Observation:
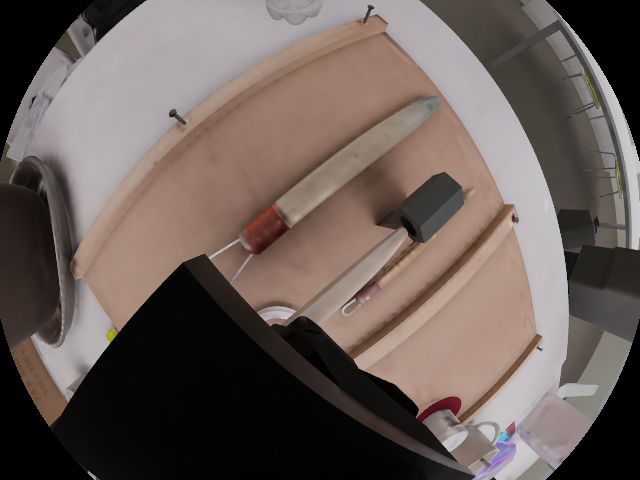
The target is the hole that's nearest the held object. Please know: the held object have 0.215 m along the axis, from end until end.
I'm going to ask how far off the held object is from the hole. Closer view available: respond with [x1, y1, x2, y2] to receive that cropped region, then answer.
[320, 190, 420, 290]
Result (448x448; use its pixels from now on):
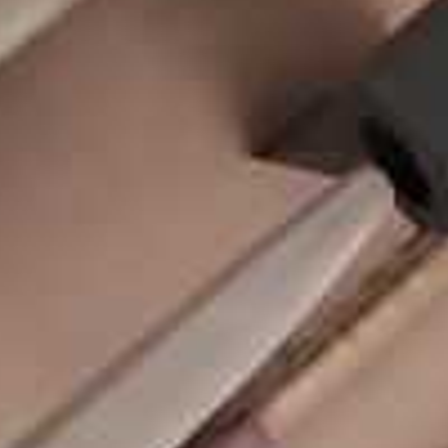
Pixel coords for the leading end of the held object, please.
x=381, y=180
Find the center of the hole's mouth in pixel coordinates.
x=395, y=163
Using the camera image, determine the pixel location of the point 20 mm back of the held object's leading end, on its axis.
x=283, y=275
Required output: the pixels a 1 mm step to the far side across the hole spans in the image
2.5
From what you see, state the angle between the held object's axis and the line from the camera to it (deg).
63
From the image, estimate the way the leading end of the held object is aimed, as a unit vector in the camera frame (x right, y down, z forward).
[0.75, -0.64, 0.16]
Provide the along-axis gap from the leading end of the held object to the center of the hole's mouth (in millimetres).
3.0
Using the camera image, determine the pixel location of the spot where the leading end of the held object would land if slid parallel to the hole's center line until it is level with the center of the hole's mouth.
x=396, y=166
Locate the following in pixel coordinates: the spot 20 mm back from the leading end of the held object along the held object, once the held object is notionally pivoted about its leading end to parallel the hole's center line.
x=274, y=273
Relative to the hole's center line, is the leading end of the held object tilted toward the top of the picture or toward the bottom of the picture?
Up
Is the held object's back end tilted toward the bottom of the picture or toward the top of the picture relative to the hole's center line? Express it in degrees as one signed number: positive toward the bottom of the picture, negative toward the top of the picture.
3
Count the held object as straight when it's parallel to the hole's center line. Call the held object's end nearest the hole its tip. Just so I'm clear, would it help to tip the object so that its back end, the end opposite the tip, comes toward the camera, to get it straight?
No
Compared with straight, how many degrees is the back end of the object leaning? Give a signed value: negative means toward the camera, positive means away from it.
-8°
